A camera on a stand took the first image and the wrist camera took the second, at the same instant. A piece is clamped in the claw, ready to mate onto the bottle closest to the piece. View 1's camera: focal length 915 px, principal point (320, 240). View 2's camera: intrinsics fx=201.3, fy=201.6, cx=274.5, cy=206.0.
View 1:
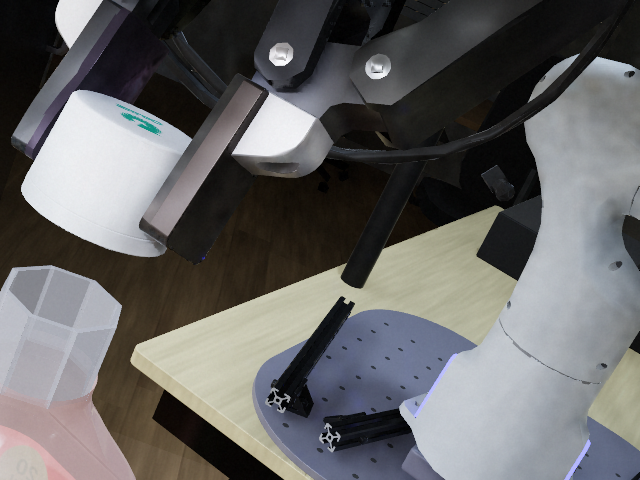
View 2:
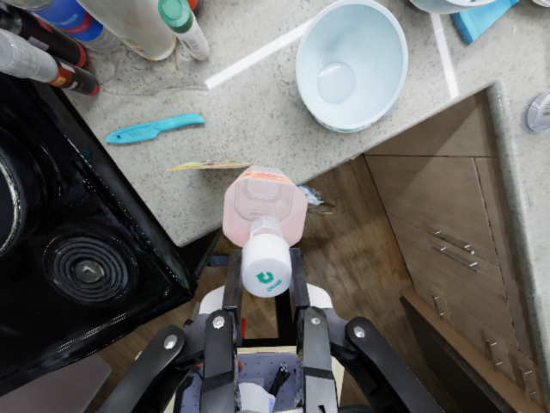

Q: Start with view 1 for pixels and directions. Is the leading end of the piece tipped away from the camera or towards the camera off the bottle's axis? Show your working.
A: If it were straight, the piece would be seen about 67° from end-on
It's seen about 73° from end-on
Its tail end leans 73 - 67 = 6° away from the camera, so its leading end points towards the camera
Answer: towards
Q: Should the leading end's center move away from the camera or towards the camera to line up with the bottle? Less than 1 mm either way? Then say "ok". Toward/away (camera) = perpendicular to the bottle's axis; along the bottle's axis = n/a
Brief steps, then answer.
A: View 1: leading end at (95, 218), bottle at (63, 297)
View 2: leading end at (266, 254), bottle at (266, 241)
Let g be the gap along the axis, d the offset away from view 1's camera, and s the offset to the right in view 1
s ≈ 0.3 mm
In view 1 it looks 17.9 mm out along the axis: 0.88 g + 0.48 d = 17.9
In view 2 it looks 8.6 mm out along the axis: 0.42 g + 0.78 d + 0.47 s = 8.6
Solving: g = 20.4 mm, d = -0.2 mm
Answer: ok
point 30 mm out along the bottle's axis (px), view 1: (109, 178)
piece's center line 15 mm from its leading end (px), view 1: (124, 156)
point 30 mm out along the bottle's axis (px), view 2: (266, 261)
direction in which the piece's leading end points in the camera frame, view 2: [-0.06, -0.38, 0.92]
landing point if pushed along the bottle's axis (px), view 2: (265, 241)
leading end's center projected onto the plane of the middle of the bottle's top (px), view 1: (64, 298)
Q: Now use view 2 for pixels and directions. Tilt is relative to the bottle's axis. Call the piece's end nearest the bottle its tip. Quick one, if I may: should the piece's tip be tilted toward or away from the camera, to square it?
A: Away
